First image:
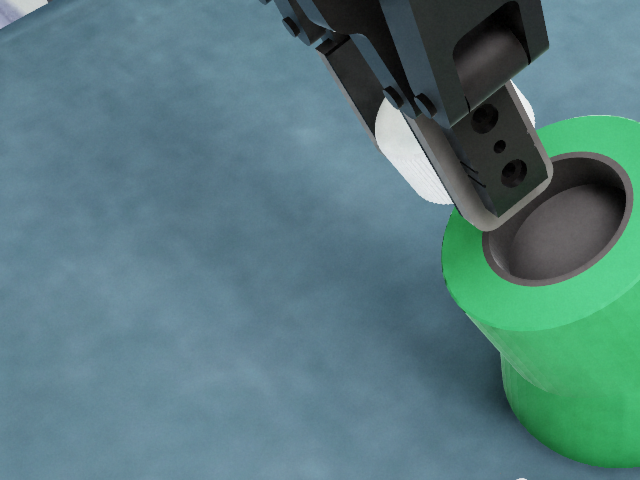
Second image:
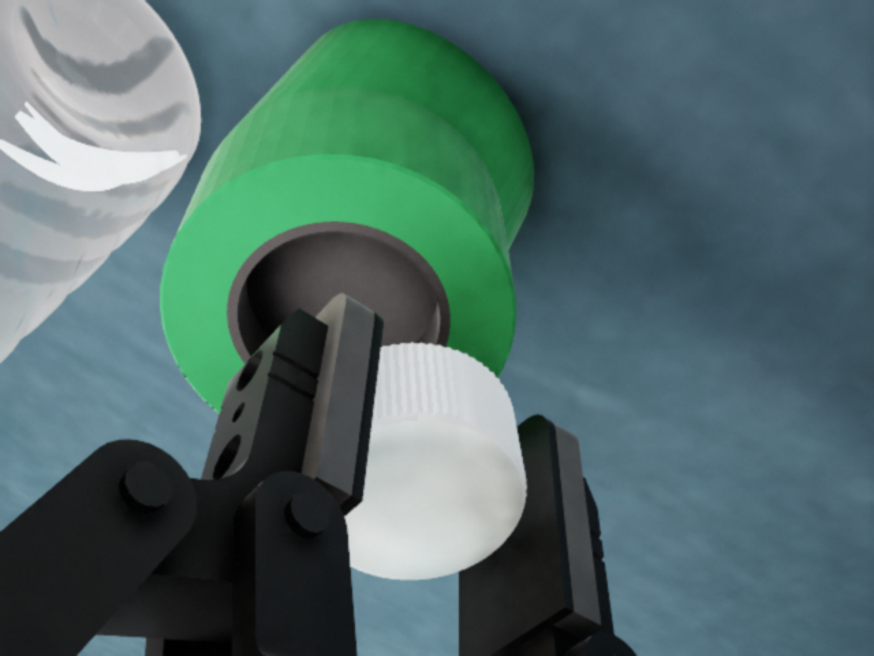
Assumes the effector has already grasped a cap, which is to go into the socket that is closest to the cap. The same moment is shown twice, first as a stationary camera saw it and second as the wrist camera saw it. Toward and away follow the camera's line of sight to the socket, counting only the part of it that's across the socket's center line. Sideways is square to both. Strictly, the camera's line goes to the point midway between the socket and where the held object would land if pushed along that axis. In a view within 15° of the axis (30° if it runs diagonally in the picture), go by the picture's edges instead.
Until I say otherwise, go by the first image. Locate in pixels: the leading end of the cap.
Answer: (472, 147)
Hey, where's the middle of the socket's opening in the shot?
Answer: (555, 217)
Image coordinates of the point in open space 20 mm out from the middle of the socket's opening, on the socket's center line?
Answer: (517, 166)
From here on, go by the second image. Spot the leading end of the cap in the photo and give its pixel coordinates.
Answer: (410, 427)
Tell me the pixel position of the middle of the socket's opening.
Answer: (339, 321)
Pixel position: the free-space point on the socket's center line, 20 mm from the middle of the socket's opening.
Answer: (330, 390)
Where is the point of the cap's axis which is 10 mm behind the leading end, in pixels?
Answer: (413, 469)
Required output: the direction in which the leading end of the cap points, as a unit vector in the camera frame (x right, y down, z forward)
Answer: [-0.07, -0.55, 0.83]
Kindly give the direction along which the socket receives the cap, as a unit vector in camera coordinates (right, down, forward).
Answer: [-0.02, -0.54, 0.84]
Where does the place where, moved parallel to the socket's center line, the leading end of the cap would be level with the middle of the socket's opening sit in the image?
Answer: (411, 349)
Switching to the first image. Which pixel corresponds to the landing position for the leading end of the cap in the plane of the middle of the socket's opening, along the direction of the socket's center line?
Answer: (514, 202)
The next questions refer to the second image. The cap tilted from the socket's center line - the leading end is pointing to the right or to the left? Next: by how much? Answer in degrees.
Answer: 3° left
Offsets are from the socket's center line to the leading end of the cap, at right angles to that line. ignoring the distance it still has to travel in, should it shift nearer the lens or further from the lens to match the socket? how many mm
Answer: nearer the lens, 5 mm
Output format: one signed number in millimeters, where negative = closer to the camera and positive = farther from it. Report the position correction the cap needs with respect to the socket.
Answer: -5
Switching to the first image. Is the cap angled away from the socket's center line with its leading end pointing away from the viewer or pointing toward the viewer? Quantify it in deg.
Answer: 3° toward
